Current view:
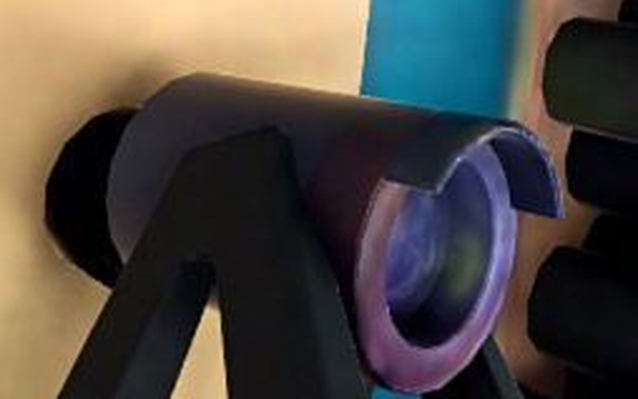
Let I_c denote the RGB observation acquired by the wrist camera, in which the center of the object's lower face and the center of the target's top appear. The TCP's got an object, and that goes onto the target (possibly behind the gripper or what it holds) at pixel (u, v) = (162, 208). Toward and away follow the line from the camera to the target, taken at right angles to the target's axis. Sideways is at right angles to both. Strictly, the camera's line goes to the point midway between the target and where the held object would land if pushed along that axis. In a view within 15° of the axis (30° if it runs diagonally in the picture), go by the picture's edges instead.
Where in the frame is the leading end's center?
[195, 178]
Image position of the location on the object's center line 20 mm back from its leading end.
[295, 207]
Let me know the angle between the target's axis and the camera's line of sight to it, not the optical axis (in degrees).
41
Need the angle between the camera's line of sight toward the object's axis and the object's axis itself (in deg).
41
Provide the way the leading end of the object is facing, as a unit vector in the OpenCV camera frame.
[-0.73, -0.02, 0.69]
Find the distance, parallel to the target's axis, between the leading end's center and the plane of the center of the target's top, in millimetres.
1.6 mm
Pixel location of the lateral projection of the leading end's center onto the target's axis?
[169, 211]
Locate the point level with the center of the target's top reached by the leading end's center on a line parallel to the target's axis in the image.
[188, 175]
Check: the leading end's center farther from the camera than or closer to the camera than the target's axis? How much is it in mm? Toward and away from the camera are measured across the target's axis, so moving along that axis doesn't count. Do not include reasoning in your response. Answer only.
1.8 mm farther
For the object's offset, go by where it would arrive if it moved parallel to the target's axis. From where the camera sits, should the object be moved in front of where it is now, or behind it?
in front
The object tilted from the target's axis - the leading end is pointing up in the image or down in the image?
down
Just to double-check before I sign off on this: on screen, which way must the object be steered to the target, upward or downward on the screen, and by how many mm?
Downward, 5.5 mm
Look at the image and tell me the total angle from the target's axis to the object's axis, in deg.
4
